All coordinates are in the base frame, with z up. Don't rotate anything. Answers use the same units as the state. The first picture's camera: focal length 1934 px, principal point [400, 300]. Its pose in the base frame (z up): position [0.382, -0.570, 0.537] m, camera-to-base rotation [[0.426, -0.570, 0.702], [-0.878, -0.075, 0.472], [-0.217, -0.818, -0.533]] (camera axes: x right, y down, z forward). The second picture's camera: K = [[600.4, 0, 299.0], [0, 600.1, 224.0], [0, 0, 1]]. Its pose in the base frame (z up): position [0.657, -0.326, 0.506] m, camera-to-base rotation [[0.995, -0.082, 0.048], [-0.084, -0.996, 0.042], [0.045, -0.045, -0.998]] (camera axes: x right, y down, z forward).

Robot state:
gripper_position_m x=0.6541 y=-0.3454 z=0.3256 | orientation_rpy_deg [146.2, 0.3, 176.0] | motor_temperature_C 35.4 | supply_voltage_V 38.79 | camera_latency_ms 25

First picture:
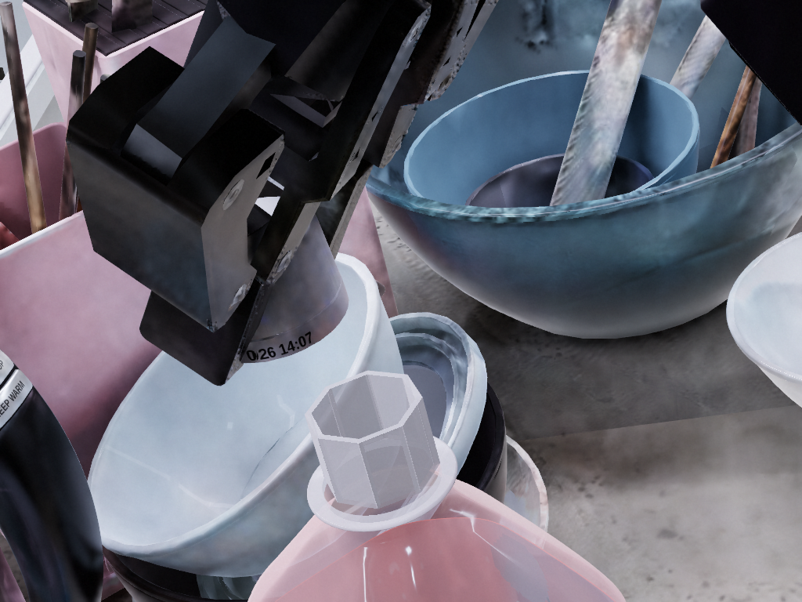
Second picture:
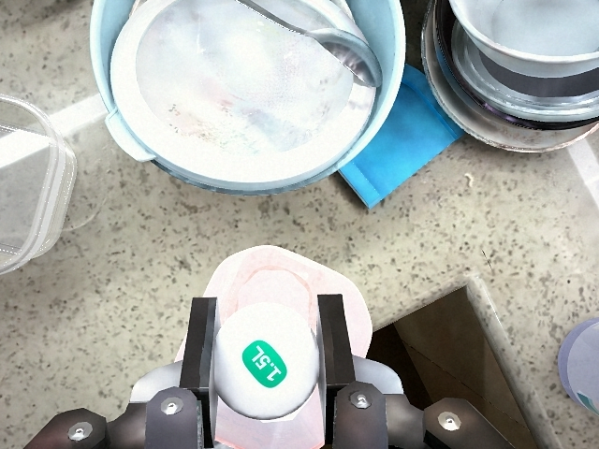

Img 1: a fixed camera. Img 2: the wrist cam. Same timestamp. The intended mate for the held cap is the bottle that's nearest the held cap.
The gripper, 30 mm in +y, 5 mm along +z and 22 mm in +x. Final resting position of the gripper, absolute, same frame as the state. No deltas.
x=0.6761 y=-0.3154 z=0.3306

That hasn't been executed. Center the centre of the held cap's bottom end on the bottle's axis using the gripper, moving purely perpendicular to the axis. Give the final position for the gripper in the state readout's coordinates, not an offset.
x=0.6555 y=-0.3596 z=0.3256
